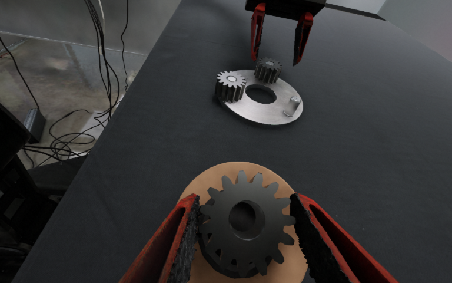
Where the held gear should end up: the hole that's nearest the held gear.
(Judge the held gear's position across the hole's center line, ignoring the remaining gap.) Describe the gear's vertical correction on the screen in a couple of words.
Move it down
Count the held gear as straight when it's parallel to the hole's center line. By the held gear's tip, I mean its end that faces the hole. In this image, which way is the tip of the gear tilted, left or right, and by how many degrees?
Left, 7 degrees
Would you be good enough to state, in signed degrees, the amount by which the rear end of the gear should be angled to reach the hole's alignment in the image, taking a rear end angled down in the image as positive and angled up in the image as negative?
-4°
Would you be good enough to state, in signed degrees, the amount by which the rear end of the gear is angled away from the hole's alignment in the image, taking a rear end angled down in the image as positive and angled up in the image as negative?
+4°
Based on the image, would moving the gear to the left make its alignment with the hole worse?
No
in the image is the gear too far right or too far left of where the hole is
too far right
